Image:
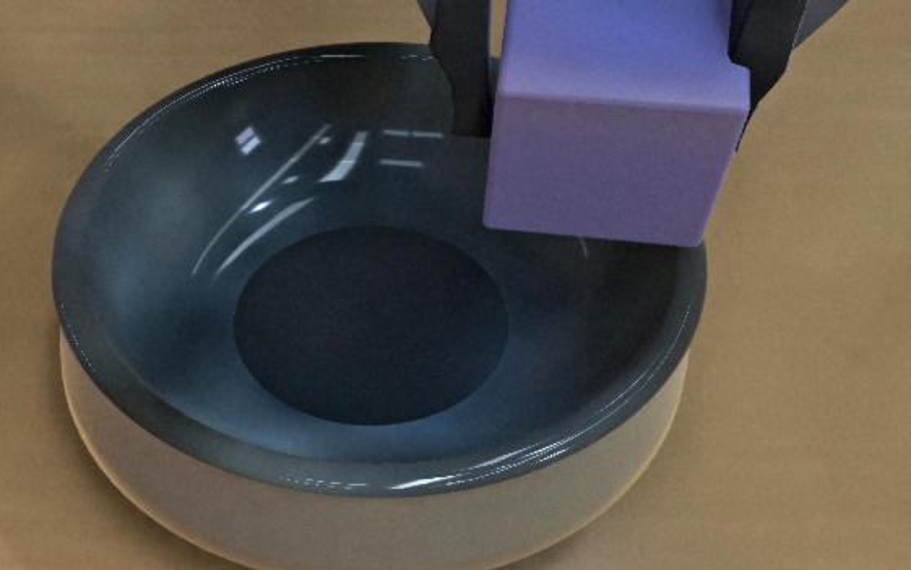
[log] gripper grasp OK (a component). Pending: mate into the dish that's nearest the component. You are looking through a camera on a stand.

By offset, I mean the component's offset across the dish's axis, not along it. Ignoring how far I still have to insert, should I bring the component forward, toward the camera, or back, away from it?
I should bring it forward.

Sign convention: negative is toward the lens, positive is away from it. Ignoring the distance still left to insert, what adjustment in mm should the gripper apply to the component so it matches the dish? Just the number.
-12.5

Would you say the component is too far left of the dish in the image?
No

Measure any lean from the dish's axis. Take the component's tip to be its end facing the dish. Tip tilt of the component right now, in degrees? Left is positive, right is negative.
-2°

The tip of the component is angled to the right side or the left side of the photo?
It is angled to the right side.

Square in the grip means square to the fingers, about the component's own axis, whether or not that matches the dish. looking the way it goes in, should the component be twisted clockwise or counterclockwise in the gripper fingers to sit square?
counterclockwise

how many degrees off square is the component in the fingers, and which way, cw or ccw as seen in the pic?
2° cw

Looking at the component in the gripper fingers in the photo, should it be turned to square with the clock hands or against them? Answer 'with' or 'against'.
against

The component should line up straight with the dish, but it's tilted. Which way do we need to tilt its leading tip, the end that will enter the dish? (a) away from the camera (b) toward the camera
b

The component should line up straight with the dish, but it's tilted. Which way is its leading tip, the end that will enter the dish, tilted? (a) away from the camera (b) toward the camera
a
